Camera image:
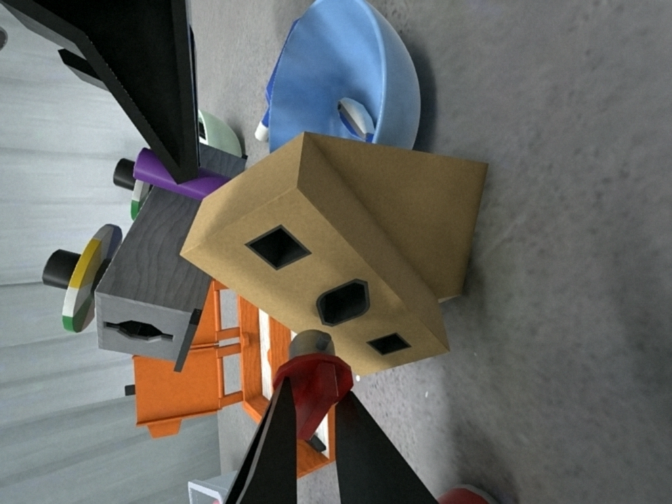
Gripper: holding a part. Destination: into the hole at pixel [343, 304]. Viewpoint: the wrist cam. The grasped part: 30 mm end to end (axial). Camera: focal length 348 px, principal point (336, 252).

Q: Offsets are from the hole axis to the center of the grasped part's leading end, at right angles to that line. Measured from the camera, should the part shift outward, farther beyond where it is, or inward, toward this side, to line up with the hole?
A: Inward
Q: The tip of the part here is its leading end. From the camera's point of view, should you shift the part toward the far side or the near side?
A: The near side
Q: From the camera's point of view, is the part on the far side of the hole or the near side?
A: The far side
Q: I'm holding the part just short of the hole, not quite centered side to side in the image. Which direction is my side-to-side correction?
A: Rightward.
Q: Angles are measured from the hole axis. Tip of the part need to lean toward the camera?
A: Yes
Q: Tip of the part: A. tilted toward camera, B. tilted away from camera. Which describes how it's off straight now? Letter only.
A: B
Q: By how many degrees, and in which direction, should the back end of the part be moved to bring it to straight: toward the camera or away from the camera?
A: 14°, away from the camera
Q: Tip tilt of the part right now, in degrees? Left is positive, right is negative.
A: +6°
